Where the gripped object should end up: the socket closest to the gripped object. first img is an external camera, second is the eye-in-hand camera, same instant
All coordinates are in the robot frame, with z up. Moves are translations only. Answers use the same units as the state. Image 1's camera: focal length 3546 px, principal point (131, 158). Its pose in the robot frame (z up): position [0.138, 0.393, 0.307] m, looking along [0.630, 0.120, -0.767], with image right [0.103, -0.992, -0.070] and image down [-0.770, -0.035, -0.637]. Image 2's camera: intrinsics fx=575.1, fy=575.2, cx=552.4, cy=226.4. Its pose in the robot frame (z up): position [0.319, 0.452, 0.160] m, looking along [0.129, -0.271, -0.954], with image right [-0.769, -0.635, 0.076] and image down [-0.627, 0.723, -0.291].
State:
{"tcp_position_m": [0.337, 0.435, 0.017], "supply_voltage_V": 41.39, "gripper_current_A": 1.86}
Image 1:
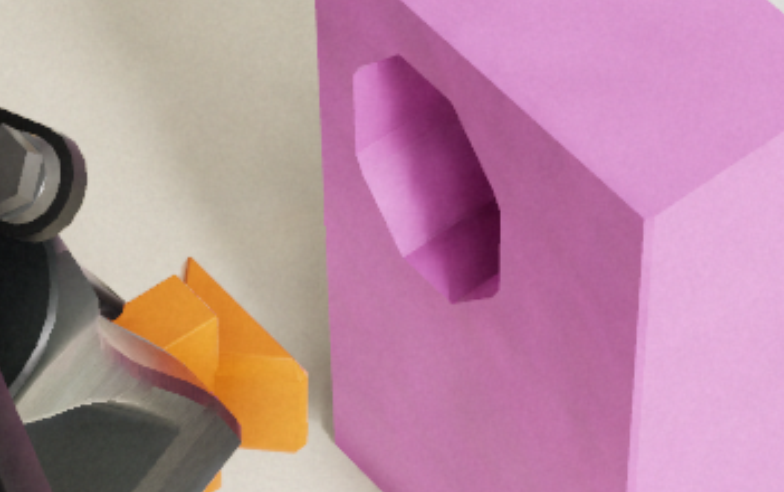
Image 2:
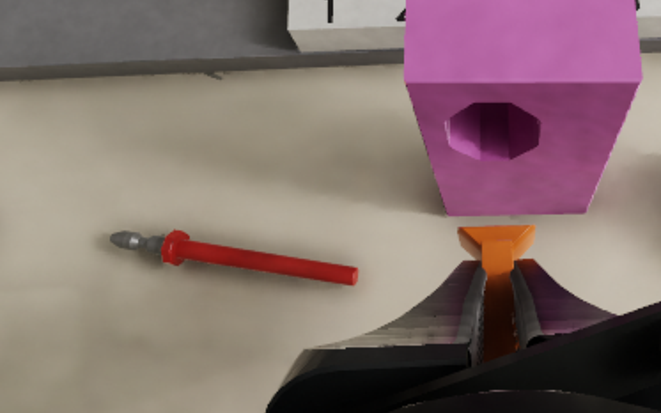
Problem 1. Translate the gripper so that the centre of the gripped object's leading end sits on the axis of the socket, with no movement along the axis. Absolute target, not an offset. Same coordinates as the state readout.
[0.337, 0.435, 0.025]
